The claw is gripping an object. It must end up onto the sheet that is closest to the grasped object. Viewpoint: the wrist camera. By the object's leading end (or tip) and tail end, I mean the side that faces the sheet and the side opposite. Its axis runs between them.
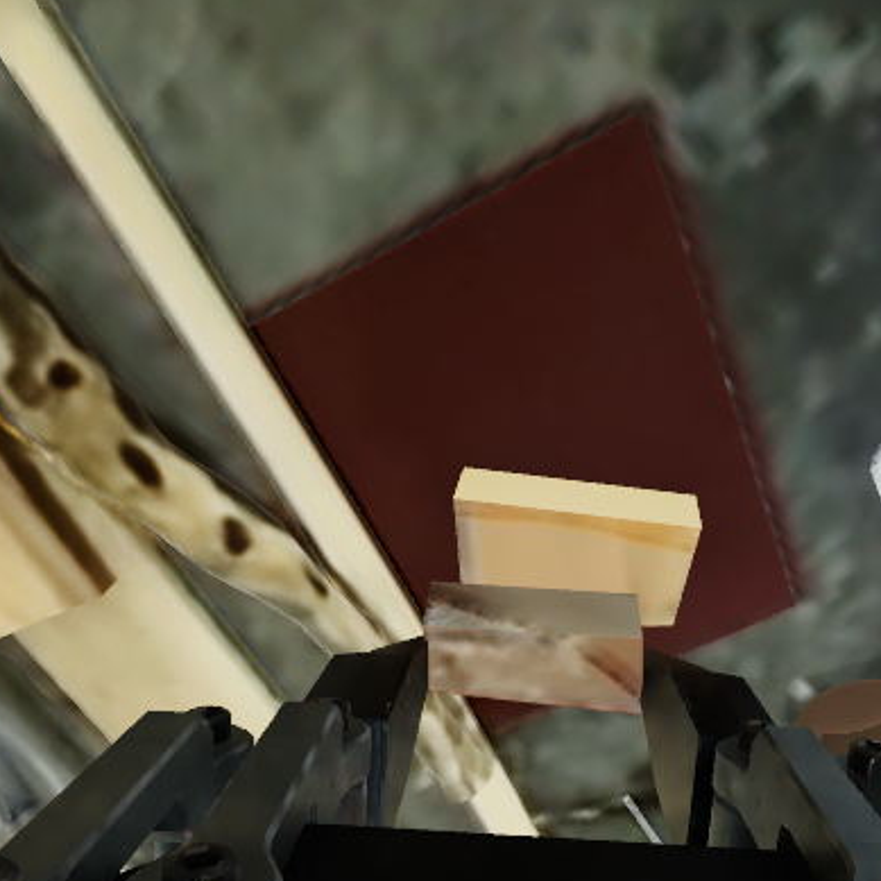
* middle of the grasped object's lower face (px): (538, 626)
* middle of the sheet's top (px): (553, 479)
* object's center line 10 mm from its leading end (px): (537, 659)
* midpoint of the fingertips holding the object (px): (536, 658)
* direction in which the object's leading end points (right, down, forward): [-0.04, -0.57, 0.82]
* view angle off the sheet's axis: 24°
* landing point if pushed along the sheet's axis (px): (550, 537)

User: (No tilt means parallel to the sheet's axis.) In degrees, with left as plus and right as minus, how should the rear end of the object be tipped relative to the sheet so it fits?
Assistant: +4°

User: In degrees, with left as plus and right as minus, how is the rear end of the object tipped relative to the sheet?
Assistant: -4°

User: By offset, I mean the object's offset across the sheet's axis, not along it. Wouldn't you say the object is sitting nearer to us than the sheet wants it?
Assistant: No

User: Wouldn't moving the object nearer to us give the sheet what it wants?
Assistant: Yes

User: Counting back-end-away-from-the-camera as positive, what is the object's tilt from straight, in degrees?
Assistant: 6 degrees

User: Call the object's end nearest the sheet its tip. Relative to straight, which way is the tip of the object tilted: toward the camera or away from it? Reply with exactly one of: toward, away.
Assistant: toward
